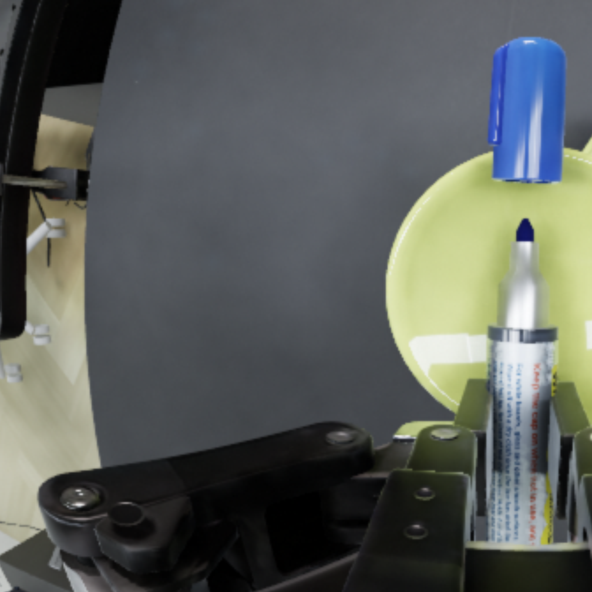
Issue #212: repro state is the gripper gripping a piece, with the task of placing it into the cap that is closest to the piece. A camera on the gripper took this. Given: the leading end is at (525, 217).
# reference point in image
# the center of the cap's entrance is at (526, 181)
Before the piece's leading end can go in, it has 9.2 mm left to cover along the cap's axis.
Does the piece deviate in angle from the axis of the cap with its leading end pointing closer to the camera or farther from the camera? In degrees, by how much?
farther, 6.4 deg

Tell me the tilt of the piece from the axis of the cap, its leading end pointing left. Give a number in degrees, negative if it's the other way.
0.9

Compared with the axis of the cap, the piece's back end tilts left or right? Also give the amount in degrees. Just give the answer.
right, 0.9 deg

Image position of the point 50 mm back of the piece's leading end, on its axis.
(520, 410)

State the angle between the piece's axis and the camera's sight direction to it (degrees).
84.8 deg

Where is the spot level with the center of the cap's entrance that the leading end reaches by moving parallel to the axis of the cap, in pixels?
(527, 181)

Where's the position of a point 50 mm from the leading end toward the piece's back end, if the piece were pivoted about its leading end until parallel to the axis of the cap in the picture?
(517, 404)

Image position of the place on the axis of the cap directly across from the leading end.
(525, 217)
